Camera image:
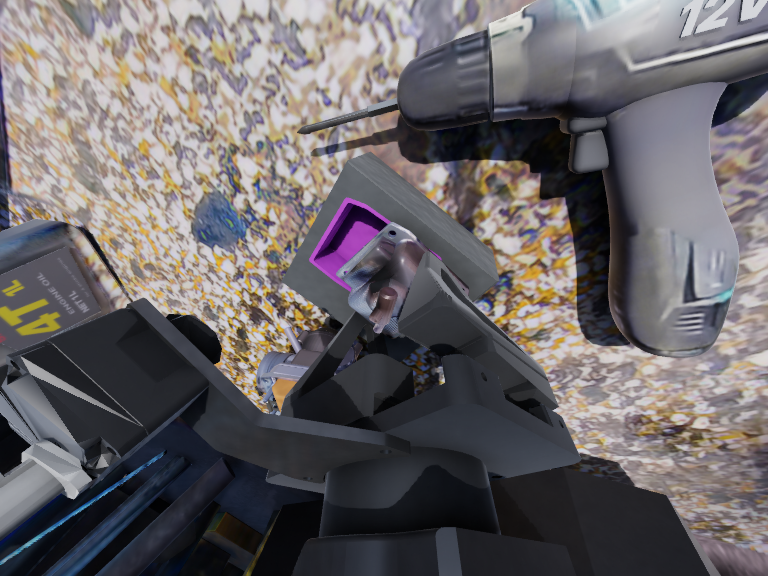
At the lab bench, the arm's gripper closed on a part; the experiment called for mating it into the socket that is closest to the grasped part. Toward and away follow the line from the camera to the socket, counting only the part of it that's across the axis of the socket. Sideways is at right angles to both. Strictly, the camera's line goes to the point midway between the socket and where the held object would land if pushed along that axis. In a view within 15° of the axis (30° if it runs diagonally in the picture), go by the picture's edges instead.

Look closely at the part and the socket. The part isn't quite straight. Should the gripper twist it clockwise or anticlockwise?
anticlockwise
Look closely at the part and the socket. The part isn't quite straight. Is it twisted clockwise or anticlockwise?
clockwise
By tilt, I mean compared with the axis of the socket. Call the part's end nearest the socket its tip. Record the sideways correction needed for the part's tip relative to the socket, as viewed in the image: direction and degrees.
Right, 5°
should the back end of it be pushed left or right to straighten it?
left
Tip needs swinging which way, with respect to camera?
Away from the camera.
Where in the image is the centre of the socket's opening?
[371, 261]
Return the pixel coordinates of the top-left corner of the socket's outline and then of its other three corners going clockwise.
[352, 194], [439, 261], [387, 315], [312, 261]
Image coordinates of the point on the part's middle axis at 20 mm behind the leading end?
[398, 298]
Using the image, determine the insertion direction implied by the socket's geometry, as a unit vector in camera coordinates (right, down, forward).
[0.23, -0.51, 0.83]
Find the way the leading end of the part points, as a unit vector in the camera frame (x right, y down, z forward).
[0.17, -0.57, 0.81]
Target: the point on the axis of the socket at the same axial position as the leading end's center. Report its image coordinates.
[368, 267]
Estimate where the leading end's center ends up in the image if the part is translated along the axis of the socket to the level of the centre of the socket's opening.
[404, 273]
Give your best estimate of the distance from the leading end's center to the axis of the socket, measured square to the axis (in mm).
24.0
